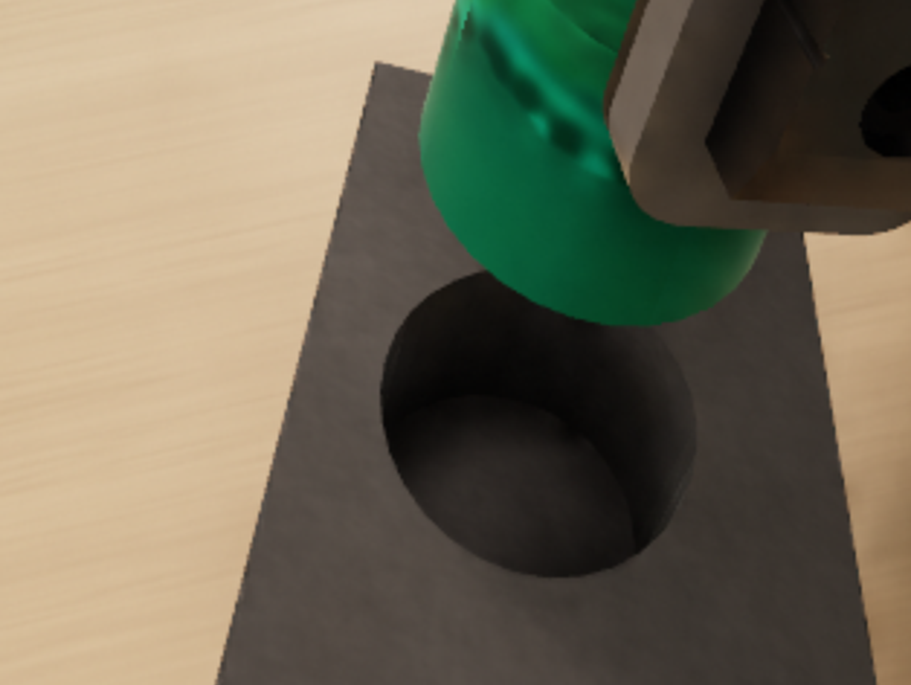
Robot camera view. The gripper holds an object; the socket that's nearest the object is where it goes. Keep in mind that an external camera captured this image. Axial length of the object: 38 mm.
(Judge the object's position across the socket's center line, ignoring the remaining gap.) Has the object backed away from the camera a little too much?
No

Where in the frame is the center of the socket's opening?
[544, 406]

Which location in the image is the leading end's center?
[597, 167]

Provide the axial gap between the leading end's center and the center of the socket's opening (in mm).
32.1

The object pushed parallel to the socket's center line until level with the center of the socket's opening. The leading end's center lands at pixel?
[506, 415]

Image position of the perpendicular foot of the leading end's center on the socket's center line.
[639, 161]
